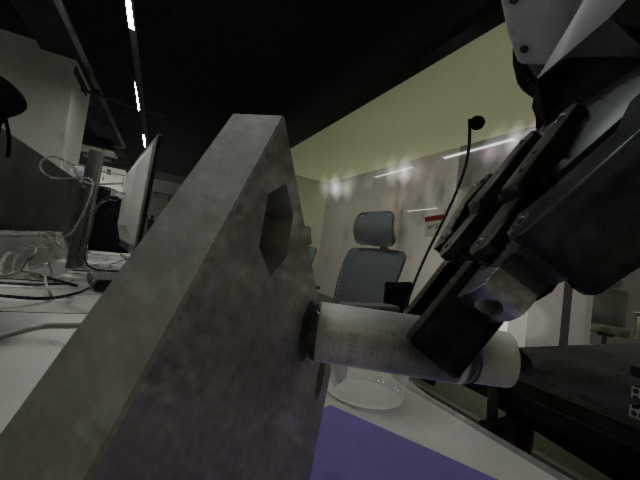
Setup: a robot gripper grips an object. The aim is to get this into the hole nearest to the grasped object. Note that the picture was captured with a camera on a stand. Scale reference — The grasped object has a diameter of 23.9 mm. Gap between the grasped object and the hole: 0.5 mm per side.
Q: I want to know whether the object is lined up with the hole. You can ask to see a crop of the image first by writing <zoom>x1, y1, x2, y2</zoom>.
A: <zoom>150, 110, 520, 480</zoom>
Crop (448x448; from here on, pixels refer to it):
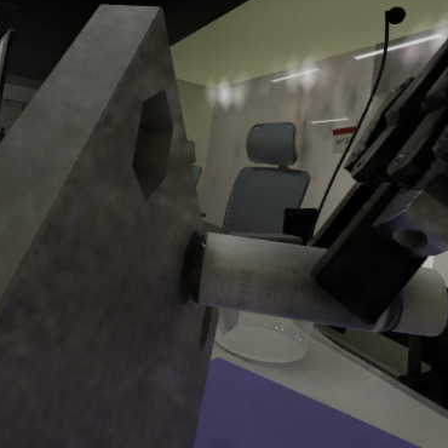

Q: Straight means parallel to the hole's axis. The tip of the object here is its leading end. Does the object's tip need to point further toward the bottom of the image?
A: No

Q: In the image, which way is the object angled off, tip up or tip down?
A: Tip down

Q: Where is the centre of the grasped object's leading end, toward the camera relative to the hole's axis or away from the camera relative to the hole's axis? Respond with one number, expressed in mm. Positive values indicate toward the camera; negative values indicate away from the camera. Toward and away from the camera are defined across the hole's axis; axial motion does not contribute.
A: 0.0

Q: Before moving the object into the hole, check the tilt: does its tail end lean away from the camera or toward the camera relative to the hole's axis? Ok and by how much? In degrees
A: away, 6°

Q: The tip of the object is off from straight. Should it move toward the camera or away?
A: away

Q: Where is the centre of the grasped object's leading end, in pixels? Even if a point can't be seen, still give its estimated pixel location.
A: (195,266)

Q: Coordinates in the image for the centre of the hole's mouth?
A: (190,267)

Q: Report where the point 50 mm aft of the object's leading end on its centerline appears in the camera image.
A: (345,288)

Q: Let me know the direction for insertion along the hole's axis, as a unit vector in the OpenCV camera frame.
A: [-0.97, -0.12, 0.21]

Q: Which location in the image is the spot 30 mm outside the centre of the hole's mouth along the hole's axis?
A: (278,283)

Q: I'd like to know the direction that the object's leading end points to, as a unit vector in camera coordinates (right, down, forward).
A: [-0.99, -0.12, 0.09]

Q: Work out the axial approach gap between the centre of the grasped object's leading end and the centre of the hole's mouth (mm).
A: 1.8 mm

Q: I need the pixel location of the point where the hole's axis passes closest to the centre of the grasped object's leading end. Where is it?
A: (195,268)

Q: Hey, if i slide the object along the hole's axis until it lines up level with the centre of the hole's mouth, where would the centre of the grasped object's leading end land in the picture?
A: (190,265)

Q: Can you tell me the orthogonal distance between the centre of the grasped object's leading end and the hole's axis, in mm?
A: 0.6 mm
